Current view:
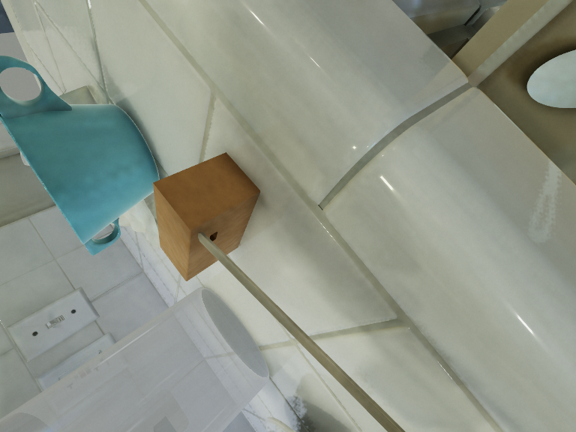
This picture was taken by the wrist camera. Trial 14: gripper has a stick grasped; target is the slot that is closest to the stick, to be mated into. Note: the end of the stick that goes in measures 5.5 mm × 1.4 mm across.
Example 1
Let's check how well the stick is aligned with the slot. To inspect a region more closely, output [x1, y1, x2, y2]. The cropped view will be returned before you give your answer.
[160, 190, 270, 300]
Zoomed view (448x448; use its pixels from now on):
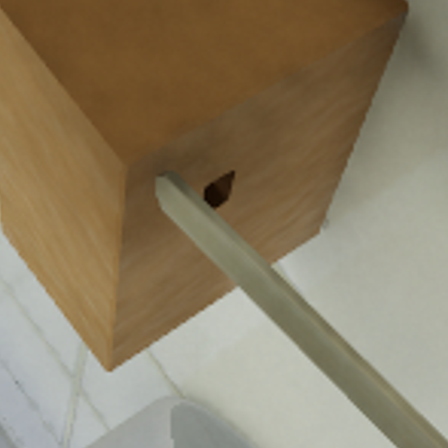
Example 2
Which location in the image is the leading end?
[161, 183]
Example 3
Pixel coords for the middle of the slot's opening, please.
[217, 193]
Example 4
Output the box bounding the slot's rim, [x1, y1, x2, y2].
[199, 171, 235, 215]
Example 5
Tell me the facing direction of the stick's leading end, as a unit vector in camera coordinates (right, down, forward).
[-0.72, -0.58, 0.38]
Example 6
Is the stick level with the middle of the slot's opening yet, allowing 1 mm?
Yes
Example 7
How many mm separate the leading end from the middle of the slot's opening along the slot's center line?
0.8 mm
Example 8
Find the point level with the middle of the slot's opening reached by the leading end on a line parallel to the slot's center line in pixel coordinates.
[156, 177]
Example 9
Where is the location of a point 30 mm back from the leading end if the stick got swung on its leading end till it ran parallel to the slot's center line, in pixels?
[355, 427]
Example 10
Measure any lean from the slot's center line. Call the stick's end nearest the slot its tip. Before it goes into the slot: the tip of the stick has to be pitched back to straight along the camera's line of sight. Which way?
Toward the lens
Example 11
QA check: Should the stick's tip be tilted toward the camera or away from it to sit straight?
The tip should be tilted 12° toward the camera.
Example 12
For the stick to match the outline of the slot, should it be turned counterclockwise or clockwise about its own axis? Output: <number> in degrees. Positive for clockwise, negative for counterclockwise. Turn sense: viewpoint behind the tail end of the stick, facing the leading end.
-7
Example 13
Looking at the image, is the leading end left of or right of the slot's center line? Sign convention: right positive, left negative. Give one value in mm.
-3.7
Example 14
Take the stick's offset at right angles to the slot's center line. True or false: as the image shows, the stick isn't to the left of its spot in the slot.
False
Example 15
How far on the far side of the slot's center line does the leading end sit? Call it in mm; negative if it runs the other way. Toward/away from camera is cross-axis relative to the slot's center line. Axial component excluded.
-15.2
